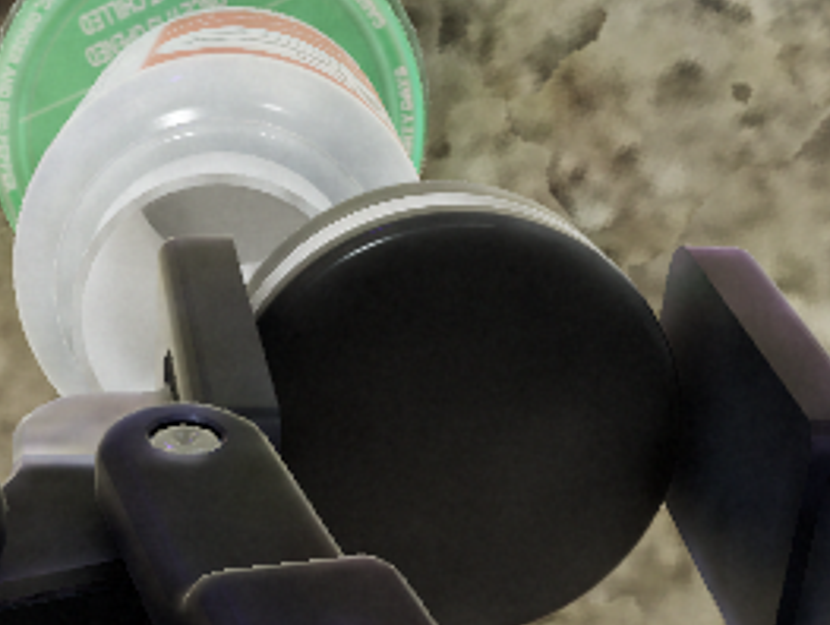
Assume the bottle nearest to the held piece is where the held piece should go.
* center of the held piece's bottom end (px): (426, 385)
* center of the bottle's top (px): (218, 320)
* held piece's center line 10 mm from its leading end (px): (445, 422)
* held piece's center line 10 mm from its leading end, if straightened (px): (436, 416)
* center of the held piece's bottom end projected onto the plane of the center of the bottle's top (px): (408, 330)
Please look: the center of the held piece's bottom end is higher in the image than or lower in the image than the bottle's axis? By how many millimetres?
lower, 1 mm
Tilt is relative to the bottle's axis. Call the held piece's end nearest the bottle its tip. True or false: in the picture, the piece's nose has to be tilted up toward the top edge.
False
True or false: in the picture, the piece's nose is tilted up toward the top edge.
True
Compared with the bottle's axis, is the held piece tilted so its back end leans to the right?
yes
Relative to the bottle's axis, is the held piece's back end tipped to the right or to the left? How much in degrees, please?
right, 5 deg
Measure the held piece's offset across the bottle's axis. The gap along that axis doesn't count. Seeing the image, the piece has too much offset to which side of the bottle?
The right
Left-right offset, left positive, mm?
-20 mm
